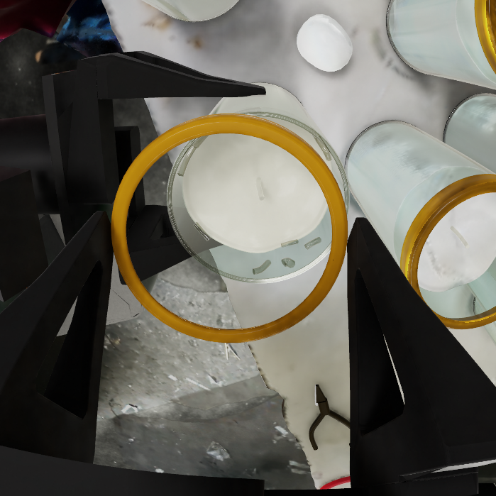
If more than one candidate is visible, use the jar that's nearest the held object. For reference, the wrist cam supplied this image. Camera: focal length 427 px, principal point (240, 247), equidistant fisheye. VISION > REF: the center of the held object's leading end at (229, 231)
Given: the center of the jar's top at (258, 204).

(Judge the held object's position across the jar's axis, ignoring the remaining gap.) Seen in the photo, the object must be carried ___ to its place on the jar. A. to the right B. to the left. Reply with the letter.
A
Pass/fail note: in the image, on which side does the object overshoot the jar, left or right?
Left
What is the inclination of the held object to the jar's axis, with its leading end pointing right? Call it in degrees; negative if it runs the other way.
-1
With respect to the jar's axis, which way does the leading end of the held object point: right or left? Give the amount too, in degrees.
1° left
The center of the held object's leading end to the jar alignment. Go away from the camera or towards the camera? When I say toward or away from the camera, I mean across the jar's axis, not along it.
towards
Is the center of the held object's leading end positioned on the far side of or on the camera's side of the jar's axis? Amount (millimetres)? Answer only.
1.6 mm to the far side
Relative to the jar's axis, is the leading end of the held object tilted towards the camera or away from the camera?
away
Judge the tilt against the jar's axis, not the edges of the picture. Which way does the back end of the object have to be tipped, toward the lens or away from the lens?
Away from the lens
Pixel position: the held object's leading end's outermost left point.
(116, 221)
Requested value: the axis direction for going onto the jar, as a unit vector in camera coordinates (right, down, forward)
[0.05, -0.44, 0.90]
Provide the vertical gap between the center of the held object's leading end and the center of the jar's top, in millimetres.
23.9
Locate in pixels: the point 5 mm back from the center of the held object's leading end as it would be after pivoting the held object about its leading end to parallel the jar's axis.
(228, 238)
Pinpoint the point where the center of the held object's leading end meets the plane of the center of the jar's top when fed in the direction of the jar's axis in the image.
(233, 205)
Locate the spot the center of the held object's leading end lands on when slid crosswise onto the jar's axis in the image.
(257, 229)
